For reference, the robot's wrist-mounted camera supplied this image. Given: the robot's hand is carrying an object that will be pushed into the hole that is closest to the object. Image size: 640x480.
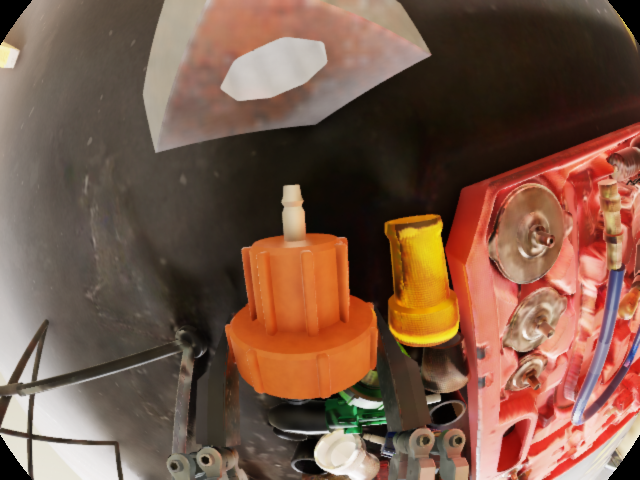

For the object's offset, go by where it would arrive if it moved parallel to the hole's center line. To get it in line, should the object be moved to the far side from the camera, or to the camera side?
To the camera side, 6 mm.
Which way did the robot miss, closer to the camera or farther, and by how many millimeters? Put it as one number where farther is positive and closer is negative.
+6 mm
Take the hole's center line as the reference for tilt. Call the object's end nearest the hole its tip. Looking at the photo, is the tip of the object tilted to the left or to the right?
To the right.
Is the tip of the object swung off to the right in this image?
Yes.
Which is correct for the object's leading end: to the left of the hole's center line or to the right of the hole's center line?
Left
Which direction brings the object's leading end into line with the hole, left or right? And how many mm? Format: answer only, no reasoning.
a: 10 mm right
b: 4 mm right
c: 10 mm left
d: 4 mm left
a
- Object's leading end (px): (291, 185)
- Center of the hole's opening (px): (275, 72)
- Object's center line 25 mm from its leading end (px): (296, 251)
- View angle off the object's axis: 87 degrees
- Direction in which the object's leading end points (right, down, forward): [-0.06, -0.99, -0.16]
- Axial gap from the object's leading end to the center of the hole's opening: 44 mm
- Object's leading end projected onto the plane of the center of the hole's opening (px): (254, 87)
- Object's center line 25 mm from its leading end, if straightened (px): (314, 247)
